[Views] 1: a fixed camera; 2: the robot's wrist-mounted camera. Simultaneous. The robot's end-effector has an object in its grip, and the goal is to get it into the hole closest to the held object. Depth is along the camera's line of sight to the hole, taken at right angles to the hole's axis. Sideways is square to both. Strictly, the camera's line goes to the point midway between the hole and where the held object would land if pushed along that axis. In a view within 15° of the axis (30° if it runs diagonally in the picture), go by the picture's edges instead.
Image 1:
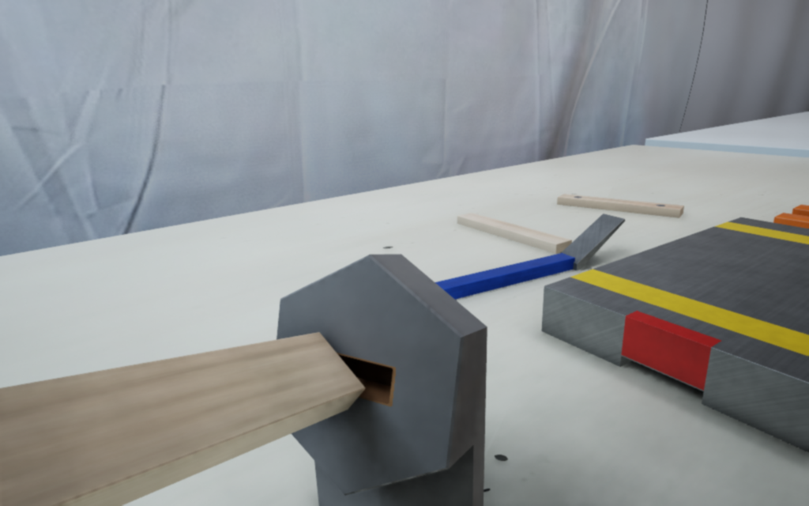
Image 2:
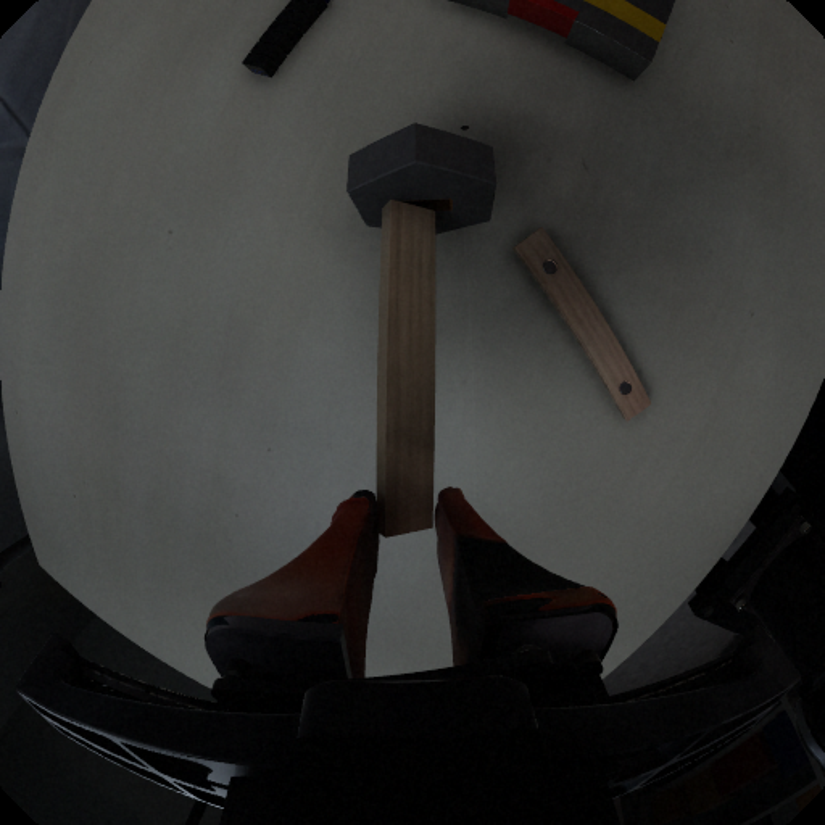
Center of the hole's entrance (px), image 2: (424, 205)
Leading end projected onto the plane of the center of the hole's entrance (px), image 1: (337, 368)
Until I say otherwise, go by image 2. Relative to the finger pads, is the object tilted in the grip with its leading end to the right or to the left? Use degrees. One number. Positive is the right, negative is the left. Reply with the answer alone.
0.8
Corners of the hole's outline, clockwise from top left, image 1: (325, 351), (392, 368), (389, 404), (321, 385)
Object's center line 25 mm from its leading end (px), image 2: (408, 274)
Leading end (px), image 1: (333, 370)
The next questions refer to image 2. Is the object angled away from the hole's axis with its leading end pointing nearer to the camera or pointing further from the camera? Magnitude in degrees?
Further, 1.4°
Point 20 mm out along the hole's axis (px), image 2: (425, 257)
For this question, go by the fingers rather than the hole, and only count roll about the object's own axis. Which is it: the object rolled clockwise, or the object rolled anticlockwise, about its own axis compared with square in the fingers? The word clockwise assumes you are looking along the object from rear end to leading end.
Clockwise
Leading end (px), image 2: (409, 208)
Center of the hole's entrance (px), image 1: (355, 377)
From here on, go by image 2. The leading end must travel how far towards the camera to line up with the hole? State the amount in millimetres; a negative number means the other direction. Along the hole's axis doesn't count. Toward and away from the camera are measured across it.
-0.1
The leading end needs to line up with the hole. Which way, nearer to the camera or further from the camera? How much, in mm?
Further, 0.1 mm
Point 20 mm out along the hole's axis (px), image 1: (299, 399)
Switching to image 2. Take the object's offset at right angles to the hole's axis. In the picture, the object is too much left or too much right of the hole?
Too much left
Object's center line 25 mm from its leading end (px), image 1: (254, 393)
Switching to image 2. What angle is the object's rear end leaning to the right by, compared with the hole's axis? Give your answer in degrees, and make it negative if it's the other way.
-0.7
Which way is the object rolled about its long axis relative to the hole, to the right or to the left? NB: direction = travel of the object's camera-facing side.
Right
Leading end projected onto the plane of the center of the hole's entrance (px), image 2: (409, 205)
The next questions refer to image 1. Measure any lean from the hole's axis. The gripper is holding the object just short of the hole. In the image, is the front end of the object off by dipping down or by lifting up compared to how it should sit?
down
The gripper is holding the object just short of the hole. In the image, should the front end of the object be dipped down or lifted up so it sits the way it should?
up
